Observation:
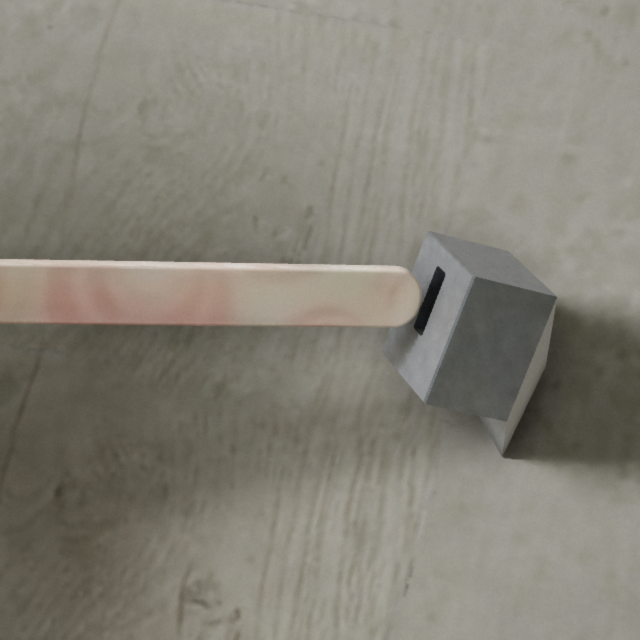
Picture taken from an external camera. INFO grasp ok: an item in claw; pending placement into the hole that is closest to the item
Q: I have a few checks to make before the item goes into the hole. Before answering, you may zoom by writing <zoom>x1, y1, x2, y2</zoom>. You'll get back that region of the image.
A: <zoom>130, 80, 470, 420</zoom>
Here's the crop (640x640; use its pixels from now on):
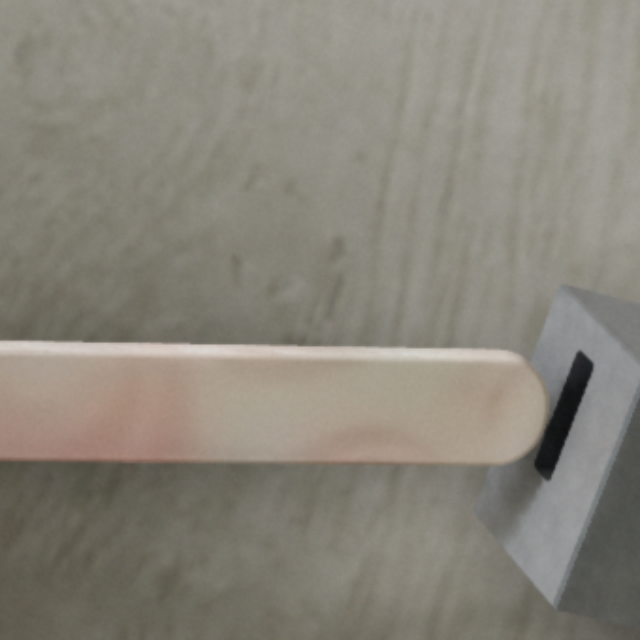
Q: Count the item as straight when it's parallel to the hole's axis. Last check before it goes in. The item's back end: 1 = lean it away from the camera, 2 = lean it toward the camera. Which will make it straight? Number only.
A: 2
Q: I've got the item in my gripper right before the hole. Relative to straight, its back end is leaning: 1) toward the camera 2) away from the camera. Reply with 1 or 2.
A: 2
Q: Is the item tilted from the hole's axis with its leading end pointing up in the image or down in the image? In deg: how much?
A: 12.2° up
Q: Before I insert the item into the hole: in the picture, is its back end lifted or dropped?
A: Dropped
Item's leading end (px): [546, 408]
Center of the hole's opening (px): [563, 415]
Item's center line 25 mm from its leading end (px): [348, 406]
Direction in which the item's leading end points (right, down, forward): [0.97, 0.01, 0.24]
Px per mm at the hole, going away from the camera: 3.7
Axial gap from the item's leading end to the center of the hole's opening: 2.7 mm
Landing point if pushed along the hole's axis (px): [564, 413]
